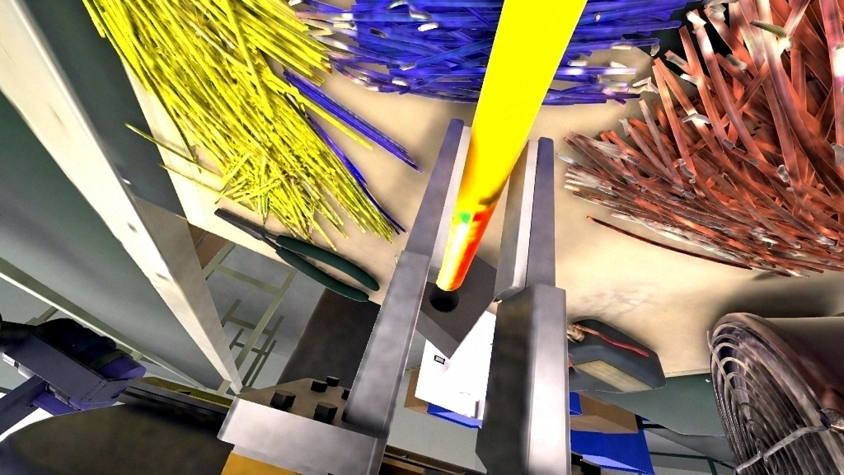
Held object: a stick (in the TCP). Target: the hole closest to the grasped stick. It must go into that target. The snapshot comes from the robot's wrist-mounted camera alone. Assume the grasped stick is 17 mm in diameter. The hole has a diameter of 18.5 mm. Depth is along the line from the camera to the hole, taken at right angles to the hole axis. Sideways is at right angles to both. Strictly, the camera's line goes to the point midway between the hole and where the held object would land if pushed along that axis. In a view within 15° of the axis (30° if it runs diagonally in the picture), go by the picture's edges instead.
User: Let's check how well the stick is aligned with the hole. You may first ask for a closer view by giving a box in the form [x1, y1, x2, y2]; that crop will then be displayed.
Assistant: [400, 210, 540, 350]
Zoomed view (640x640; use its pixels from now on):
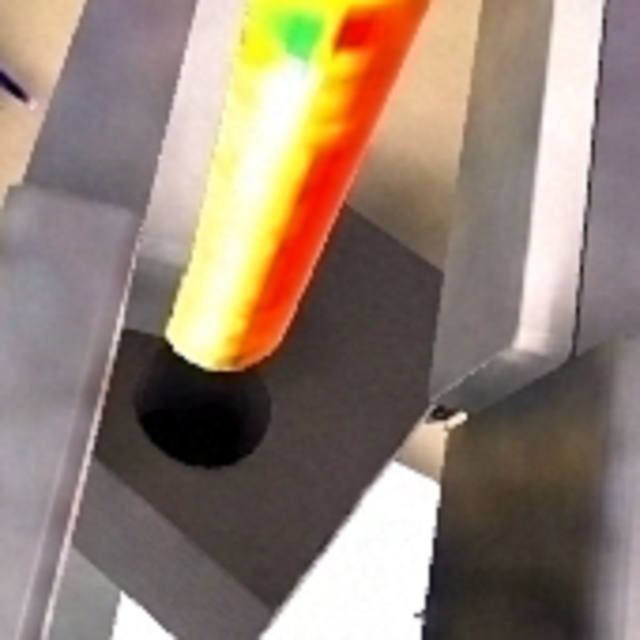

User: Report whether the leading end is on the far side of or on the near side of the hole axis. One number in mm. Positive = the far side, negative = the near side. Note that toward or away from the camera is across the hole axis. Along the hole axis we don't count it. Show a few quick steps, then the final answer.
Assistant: Leading end at x=217, y=317, hole at x=202, y=401
Gap along the axis ≈ 11.9 mm
Pushed straight in, it lands at x=202, y=361
Its miss has a component of 37.4 px to the far side
Scale that way ≈ 6.59 px/mm
Offset = 37.4 / 6.59 = 5.7 mm
Answer: 5.7

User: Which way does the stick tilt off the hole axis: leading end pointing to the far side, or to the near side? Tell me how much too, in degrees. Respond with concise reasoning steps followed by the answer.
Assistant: Leading end at x=217, y=317
50 mm back along its center line: x=305, y=63
If it were straight, that would be at x=307, y=56
The difference has a component of 6.5 px to the near side
At about 7.4 px/mm, that's 6.5 / 7.4 = 0.9 mm
Its rear end leans asin(0.9 / 50) = 1° that way, so its leading end points to the far side
Answer: far side, 1°
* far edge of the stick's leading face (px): x=235, y=267
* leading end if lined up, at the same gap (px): x=217, y=358
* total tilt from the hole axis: 1°
